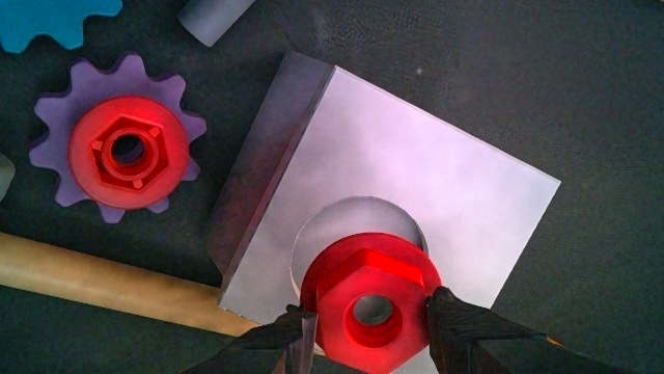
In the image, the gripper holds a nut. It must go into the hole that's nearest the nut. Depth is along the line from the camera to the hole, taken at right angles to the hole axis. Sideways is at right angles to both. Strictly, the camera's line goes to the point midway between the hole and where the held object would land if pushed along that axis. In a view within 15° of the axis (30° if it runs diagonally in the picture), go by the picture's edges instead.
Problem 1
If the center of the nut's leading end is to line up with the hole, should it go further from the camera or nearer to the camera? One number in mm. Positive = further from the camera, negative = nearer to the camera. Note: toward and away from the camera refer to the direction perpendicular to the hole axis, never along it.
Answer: -0.3

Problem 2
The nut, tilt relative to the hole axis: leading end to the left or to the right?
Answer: Right

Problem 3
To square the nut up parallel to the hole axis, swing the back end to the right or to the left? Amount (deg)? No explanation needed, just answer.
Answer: 6 degrees right
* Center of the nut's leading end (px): [371, 299]
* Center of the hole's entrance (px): [360, 264]
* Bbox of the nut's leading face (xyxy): [300, 231, 443, 365]
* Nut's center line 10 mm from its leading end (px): [373, 316]
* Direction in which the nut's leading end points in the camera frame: [0.02, -0.22, 0.98]
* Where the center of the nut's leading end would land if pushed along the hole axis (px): [358, 266]
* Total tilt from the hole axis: 6 degrees
